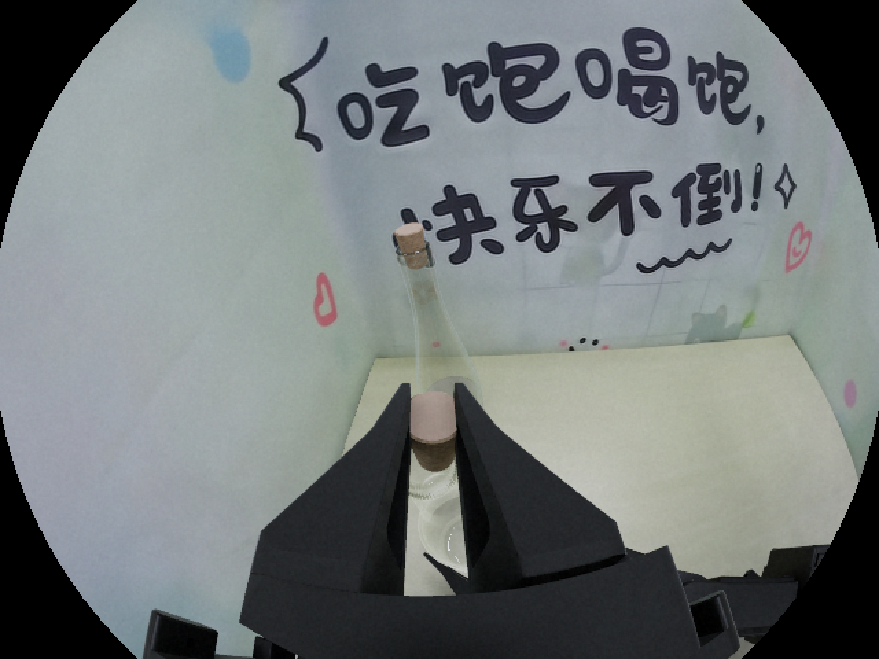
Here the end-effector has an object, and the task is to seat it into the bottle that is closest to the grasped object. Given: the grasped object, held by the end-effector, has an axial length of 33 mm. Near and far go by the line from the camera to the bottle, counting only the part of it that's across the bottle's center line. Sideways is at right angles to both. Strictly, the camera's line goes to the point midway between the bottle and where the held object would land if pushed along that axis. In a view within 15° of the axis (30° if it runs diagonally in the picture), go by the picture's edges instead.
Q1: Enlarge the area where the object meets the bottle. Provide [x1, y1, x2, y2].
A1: [350, 380, 500, 530]
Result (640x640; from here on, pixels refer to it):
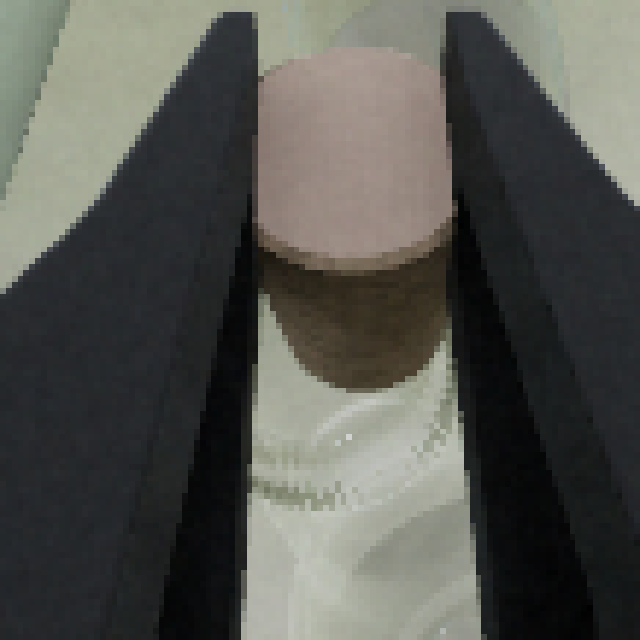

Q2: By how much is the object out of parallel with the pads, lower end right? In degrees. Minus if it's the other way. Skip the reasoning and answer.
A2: +3

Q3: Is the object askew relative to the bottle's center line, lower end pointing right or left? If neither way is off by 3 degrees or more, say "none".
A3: left

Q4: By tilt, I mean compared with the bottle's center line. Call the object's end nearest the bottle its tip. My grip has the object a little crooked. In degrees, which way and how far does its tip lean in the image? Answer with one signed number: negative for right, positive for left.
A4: 9°
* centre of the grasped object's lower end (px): (364, 322)
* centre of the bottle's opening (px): (301, 339)
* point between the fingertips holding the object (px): (350, 64)
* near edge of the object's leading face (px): (400, 388)
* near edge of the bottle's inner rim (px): (344, 423)
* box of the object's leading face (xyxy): [283, 252, 446, 395]
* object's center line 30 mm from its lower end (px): (353, 169)
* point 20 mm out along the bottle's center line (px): (252, 254)
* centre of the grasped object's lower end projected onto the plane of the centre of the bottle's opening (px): (369, 332)
